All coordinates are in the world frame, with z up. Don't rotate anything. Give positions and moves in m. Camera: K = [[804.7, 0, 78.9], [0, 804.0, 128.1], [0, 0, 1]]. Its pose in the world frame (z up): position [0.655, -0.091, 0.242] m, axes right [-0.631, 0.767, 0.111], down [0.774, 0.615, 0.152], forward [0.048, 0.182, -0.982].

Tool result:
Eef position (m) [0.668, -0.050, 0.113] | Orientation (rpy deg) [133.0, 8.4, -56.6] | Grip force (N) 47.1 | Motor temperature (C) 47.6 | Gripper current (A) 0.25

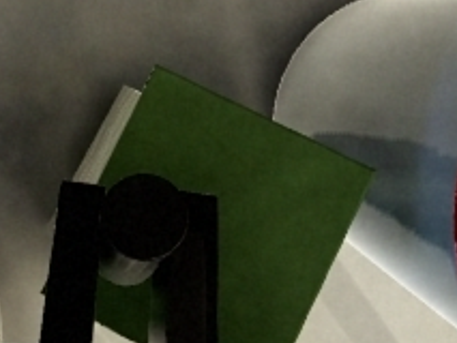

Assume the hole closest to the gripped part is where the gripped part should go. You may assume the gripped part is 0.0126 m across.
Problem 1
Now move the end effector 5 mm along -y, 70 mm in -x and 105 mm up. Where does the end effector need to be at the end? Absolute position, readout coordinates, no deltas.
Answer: [0.598, -0.055, 0.218]
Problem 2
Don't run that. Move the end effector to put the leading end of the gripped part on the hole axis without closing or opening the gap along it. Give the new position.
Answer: [0.668, -0.050, 0.113]
